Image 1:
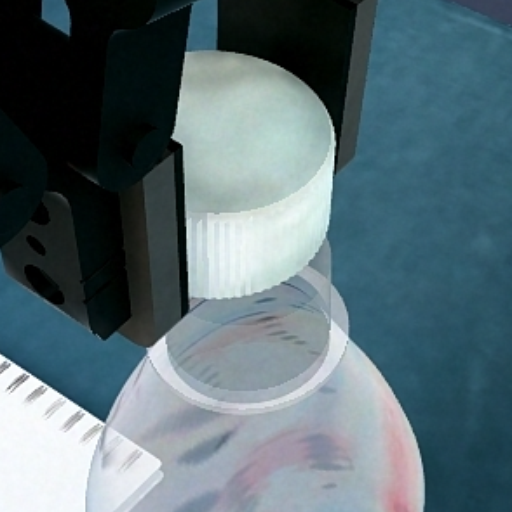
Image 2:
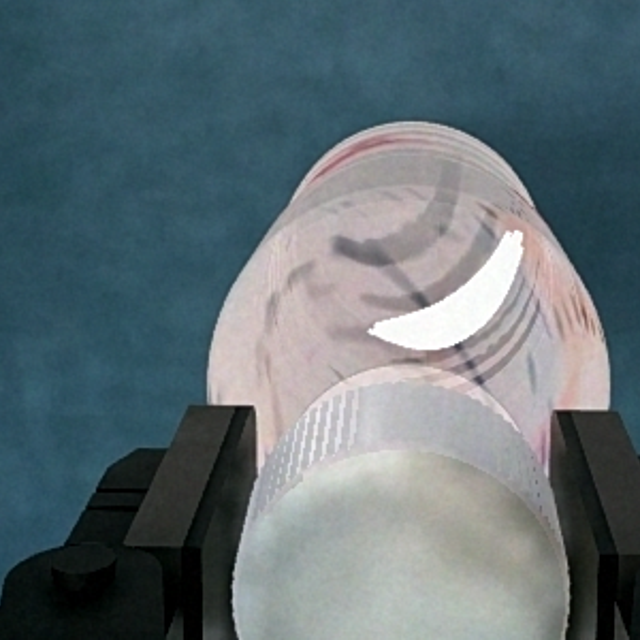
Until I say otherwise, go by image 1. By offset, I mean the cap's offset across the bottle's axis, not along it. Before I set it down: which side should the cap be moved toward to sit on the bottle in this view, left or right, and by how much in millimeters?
Right, 3 millimeters

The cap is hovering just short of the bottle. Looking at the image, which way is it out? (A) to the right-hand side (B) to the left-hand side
B

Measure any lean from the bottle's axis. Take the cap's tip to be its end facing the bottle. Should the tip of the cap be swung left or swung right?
It should be swung right.

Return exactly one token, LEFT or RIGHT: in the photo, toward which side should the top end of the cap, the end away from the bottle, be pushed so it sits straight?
LEFT

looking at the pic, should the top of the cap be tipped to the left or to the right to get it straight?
left

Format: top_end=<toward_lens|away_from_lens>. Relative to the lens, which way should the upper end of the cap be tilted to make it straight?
top_end=away_from_lens

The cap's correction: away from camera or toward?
Toward the camera.

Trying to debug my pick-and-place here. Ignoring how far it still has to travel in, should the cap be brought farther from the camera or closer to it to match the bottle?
Closer

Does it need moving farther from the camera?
No.
